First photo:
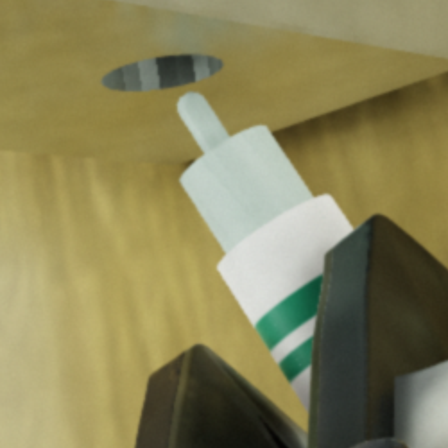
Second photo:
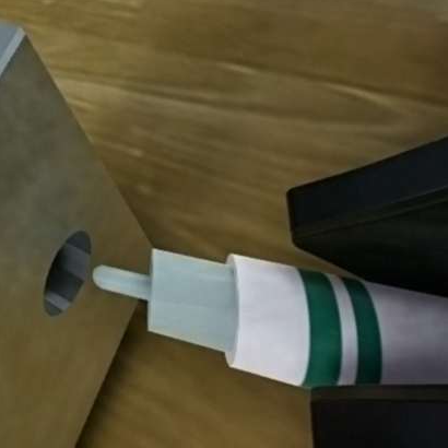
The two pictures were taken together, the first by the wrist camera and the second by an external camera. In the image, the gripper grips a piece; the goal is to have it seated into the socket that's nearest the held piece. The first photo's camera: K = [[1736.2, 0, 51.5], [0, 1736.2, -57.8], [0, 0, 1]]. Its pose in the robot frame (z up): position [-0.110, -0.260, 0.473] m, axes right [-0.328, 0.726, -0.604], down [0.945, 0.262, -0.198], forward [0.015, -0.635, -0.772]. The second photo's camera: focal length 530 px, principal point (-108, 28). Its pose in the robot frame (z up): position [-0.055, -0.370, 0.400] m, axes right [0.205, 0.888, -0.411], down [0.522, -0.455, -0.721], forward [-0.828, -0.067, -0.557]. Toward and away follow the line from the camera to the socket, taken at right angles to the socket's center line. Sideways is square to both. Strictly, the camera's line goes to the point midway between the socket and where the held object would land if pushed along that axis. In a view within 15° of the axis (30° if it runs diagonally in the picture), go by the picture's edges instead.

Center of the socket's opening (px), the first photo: (162, 73)
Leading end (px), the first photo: (184, 94)
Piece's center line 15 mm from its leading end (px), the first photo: (259, 210)
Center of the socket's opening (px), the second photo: (68, 273)
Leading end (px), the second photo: (92, 274)
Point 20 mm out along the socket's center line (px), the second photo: (212, 355)
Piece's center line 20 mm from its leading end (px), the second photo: (249, 313)
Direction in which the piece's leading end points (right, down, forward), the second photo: [-0.90, -0.07, 0.42]
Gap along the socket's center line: 2.8 mm
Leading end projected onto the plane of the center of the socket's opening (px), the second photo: (75, 264)
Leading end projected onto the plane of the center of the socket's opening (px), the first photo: (180, 69)
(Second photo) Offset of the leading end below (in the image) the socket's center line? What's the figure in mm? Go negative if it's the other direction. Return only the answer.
-1.6
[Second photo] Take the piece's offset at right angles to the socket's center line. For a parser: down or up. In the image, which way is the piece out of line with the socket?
up
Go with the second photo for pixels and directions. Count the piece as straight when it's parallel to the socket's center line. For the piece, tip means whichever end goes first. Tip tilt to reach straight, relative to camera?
17° away from the camera.
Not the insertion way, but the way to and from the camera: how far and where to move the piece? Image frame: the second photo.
1.2 mm closer to the camera
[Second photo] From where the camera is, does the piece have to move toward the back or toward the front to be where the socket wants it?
front
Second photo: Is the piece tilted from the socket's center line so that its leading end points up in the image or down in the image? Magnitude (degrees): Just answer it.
16 deg down
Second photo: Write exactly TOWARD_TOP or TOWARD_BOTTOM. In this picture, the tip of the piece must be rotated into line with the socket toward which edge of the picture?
TOWARD_TOP
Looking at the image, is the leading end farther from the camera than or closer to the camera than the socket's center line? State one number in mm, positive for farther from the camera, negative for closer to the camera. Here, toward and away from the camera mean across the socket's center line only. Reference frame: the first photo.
-0.4
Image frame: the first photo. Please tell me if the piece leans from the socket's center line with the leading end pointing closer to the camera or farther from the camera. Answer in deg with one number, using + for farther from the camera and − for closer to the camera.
+2
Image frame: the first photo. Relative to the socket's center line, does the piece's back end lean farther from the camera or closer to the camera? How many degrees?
2 deg closer
